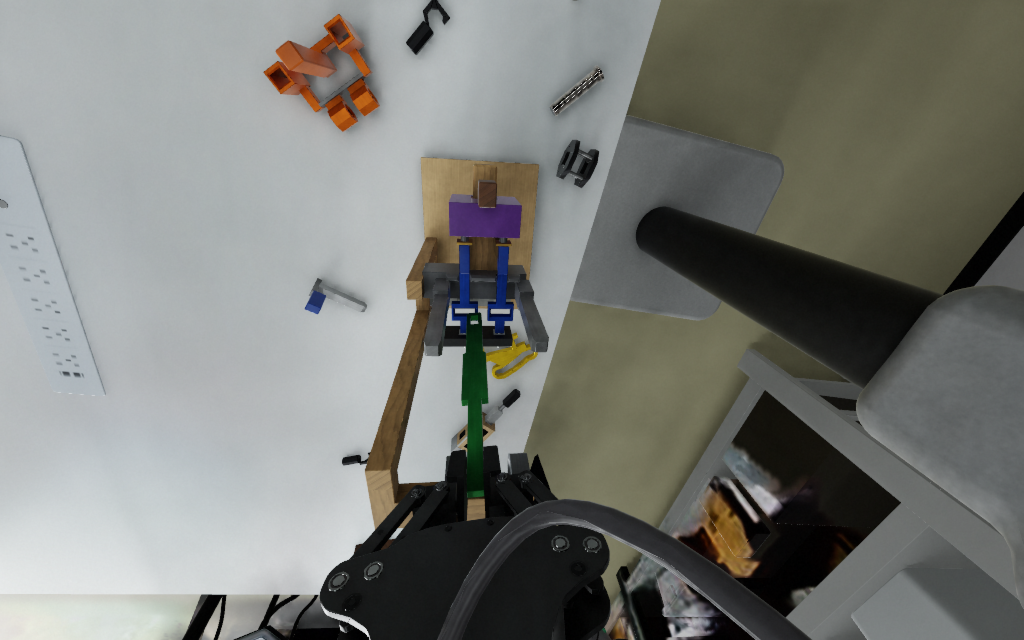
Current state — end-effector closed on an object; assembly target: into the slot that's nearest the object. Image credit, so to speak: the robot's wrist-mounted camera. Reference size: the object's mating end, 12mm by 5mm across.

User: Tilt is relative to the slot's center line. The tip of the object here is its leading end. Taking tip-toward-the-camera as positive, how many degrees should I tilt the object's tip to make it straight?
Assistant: -6 degrees
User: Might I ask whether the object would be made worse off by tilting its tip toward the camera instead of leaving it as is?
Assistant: Yes
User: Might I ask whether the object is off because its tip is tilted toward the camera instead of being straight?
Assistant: Yes
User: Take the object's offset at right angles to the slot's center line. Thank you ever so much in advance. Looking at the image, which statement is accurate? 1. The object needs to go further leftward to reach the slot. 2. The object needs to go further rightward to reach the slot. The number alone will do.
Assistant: 1
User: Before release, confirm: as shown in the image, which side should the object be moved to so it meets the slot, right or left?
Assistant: Left
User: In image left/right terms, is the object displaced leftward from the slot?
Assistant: No
